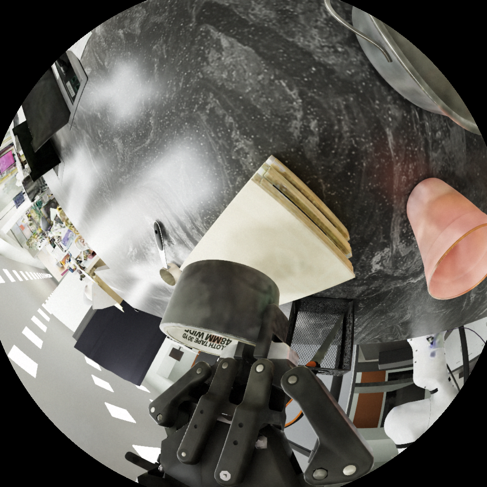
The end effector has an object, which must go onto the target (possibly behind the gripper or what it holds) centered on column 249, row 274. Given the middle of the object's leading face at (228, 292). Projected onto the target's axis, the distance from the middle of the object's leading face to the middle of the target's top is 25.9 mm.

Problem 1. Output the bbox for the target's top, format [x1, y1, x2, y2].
[178, 177, 355, 314]
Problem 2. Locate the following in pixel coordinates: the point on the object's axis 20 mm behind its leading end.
(223, 312)
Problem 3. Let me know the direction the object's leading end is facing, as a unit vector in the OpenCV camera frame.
[0.16, -0.69, 0.70]
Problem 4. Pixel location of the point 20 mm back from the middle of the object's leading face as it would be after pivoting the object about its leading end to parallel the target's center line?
(219, 311)
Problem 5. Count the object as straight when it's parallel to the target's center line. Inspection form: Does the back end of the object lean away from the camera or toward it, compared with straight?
The back end leans 3° toward the camera.
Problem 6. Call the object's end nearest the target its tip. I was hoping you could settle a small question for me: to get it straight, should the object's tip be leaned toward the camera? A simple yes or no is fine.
Yes
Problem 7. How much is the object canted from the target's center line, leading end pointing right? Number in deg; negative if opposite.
-9
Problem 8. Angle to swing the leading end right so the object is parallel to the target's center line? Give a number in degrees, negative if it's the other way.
9
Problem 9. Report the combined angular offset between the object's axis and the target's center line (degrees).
9
